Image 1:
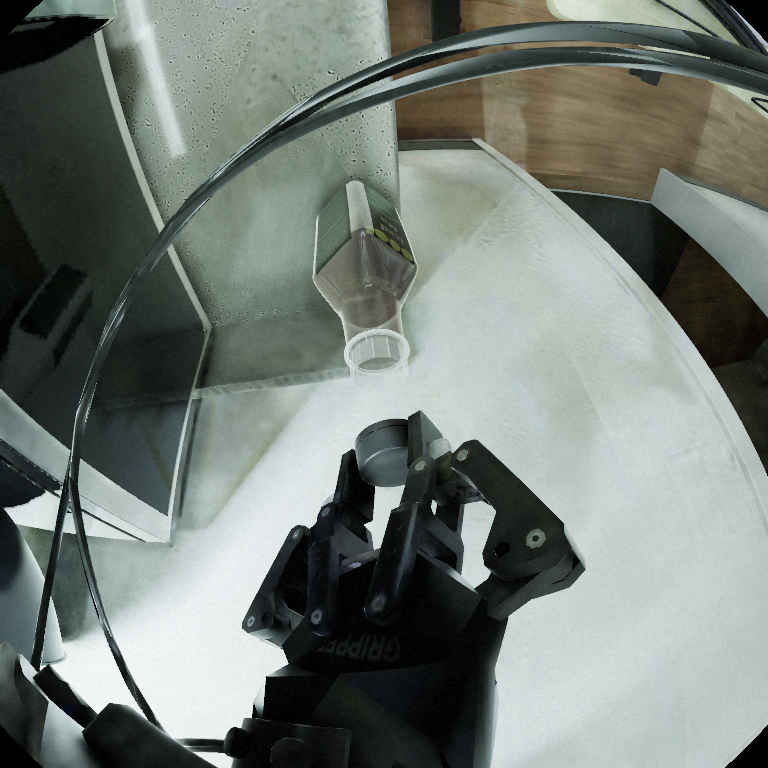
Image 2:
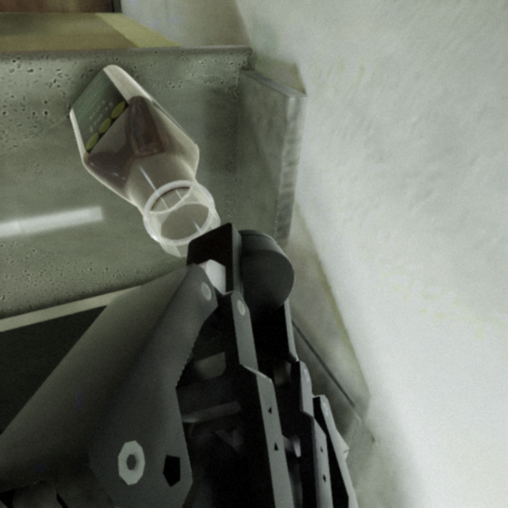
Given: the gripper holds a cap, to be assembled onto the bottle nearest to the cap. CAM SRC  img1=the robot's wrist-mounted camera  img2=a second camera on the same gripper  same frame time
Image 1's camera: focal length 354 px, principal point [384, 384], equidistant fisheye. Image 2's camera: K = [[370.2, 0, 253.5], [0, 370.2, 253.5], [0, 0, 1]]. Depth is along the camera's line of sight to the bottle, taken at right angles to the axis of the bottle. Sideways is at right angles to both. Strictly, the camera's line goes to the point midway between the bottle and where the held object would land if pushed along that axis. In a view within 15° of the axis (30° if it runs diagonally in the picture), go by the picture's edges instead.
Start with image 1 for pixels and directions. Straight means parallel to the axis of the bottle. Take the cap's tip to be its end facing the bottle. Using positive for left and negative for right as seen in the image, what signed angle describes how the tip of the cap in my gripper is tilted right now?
3.5°

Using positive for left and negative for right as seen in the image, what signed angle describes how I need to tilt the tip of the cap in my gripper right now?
-3.5°

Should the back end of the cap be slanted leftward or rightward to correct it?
It should be slanted leftward.

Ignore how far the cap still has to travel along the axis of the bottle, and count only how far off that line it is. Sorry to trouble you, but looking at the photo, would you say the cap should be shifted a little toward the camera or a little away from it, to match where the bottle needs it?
toward

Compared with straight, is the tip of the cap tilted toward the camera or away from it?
The tip is tilted 6.2° away from the camera.

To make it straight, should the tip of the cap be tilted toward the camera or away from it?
The tip should be tilted 6.2° toward the camera.
